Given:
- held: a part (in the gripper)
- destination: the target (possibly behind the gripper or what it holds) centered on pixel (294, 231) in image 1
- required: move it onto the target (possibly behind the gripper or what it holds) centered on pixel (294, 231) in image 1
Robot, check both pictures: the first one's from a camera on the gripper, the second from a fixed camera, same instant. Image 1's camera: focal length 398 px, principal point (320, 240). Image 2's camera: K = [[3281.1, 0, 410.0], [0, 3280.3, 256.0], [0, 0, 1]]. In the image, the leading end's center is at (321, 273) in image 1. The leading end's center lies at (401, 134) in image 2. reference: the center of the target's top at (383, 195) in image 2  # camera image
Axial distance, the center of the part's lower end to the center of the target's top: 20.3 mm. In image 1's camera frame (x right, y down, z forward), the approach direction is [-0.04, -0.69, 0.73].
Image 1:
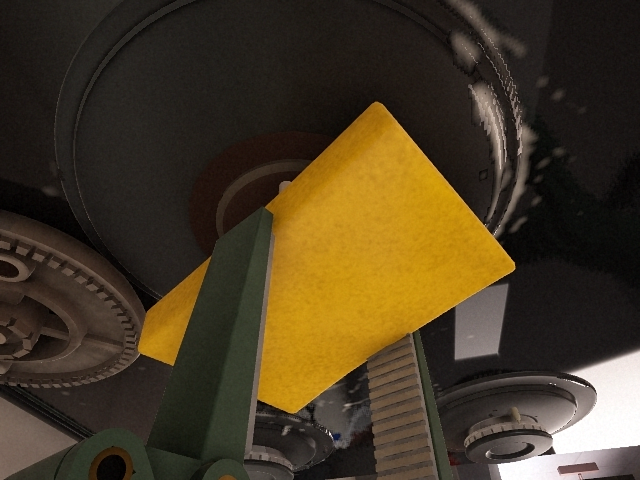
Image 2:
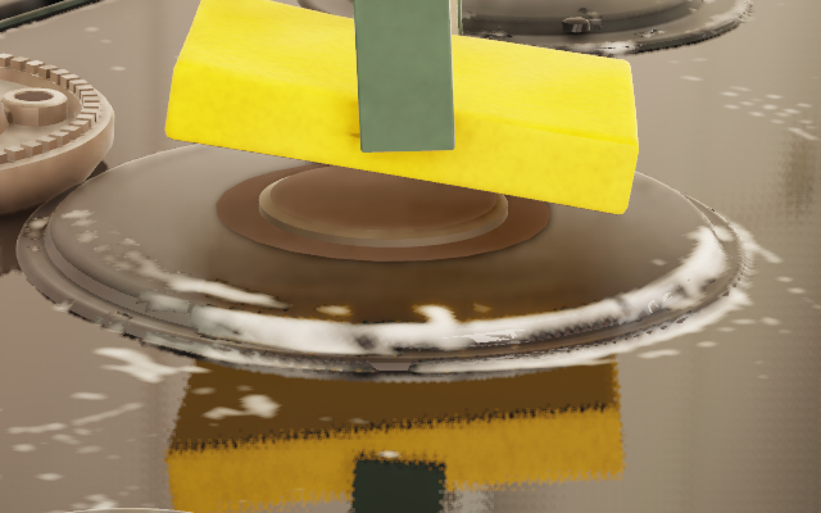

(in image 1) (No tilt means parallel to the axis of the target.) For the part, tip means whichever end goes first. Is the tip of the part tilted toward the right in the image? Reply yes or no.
no

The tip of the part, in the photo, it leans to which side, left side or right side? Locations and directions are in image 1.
left

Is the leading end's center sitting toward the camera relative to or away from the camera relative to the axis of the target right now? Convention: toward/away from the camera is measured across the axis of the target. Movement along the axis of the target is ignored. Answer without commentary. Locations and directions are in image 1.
Away

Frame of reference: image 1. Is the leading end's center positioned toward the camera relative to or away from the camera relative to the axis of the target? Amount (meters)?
0.0047 m away

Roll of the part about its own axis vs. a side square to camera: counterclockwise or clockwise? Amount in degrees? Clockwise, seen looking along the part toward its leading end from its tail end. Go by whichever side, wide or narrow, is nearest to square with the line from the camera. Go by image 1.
33.1 degrees counterclockwise

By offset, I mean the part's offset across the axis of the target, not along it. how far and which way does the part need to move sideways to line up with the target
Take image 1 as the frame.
10.6 mm left

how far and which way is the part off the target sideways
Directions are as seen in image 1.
10.6 mm right

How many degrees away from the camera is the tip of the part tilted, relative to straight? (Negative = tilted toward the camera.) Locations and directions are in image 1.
5.0°

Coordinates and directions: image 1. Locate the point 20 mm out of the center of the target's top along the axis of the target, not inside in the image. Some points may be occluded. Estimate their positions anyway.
(294, 265)

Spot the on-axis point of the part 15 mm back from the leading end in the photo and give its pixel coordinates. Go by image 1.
(327, 300)

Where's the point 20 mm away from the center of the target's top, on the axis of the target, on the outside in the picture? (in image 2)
(385, 123)

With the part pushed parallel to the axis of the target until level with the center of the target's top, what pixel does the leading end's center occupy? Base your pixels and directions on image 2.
(399, 208)

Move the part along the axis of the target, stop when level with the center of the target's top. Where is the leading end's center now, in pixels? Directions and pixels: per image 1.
(319, 238)
